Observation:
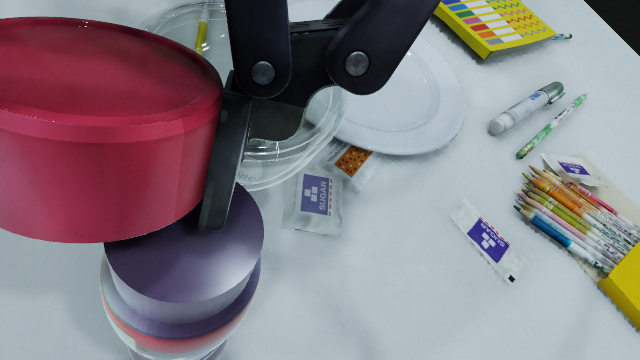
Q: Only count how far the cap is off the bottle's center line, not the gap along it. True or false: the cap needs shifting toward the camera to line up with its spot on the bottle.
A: True

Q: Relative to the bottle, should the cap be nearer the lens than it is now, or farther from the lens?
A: Nearer

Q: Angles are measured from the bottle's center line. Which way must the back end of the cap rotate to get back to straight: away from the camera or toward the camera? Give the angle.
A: Toward the camera, 17°

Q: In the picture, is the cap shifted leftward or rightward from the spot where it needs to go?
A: It's shifted leftward.

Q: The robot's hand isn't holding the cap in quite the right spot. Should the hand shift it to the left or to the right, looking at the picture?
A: It should shift it to the right.

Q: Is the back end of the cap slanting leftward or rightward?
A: It slants rightward.
